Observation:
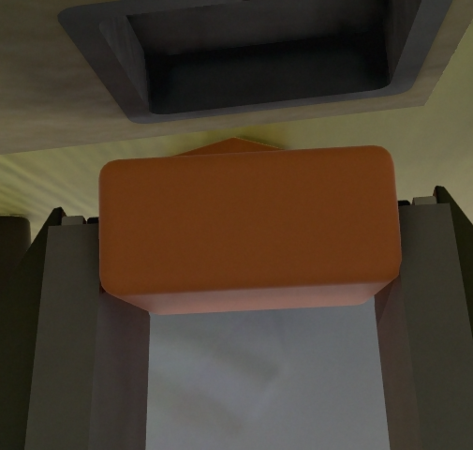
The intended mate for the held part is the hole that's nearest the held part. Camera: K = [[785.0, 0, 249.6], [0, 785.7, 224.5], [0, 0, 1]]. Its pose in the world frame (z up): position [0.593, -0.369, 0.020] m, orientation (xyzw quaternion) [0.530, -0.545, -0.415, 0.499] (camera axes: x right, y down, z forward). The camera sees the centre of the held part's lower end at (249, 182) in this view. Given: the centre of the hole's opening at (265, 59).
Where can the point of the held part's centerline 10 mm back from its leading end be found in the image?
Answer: (253, 263)
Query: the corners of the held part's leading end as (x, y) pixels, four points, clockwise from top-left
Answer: (95, 155), (393, 138), (362, 202), (145, 214)
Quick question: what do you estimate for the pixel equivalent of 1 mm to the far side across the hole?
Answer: 3.0
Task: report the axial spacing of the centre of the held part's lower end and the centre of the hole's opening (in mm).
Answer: 14
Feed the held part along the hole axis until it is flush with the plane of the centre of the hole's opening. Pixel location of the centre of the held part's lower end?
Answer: (237, 73)
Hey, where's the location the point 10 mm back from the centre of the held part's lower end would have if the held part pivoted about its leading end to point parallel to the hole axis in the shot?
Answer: (258, 263)
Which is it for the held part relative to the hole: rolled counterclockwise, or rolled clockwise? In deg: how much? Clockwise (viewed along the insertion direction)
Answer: 0.9° clockwise
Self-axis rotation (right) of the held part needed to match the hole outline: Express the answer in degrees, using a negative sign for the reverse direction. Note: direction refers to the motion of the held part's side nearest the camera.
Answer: -0.9
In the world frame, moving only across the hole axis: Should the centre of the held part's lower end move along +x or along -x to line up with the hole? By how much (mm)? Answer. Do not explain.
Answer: 4 mm +x
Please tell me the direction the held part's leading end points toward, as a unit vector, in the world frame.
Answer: [-0.02, -0.06, -1.00]
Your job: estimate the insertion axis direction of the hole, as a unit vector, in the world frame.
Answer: [0.00, 0.00, -1.00]
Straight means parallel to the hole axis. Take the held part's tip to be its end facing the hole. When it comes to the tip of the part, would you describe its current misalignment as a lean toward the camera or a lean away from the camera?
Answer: Away
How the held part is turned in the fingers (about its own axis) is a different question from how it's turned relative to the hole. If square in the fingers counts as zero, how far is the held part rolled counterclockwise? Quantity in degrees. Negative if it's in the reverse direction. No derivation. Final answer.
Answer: -1.3
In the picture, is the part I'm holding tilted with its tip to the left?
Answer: No
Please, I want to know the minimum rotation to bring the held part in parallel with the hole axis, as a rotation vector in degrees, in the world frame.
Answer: [3, -1, 0]
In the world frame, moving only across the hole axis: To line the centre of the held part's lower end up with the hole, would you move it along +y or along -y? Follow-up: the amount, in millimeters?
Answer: 3 mm -y
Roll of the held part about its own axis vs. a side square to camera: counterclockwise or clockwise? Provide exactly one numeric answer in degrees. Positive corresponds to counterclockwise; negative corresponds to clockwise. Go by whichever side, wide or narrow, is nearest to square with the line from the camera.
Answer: 1.6
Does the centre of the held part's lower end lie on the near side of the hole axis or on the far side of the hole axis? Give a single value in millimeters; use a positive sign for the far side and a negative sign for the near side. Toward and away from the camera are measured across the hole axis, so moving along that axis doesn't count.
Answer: 3
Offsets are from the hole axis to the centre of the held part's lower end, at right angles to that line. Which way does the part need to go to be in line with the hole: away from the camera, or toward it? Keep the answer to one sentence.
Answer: It needs to go toward the camera.
